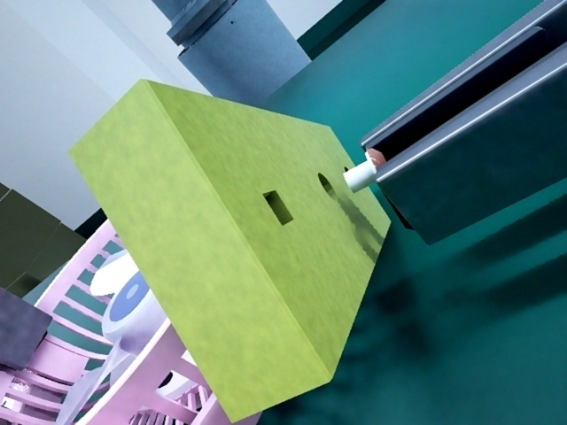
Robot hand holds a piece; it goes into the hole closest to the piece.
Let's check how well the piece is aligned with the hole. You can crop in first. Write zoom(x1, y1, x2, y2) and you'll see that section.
zoom(290, 120, 390, 220)
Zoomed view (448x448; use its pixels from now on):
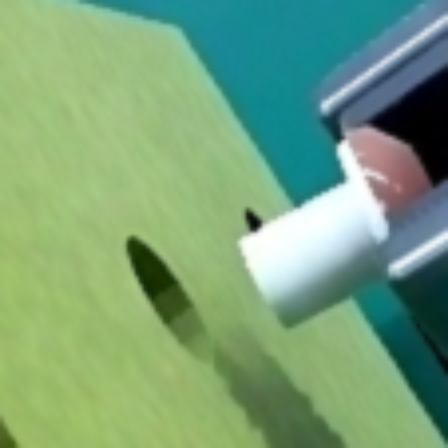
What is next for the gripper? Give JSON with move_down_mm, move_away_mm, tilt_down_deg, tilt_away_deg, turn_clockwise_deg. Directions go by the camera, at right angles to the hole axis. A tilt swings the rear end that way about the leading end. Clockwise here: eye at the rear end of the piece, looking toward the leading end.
{"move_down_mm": -2.6, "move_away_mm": -1.0, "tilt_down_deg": -5, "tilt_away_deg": -3, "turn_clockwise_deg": 0}
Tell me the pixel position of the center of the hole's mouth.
(170, 300)
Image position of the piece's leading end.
(265, 284)
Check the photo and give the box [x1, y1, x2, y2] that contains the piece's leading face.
[240, 239, 289, 330]
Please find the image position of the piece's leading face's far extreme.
(270, 280)
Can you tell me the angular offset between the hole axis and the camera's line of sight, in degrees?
76.4°
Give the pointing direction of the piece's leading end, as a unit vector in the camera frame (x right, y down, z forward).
[-0.84, 0.45, 0.31]
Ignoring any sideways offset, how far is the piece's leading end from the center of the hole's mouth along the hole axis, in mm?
5.7 mm
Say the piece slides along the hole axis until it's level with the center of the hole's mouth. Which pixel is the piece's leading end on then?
(194, 330)
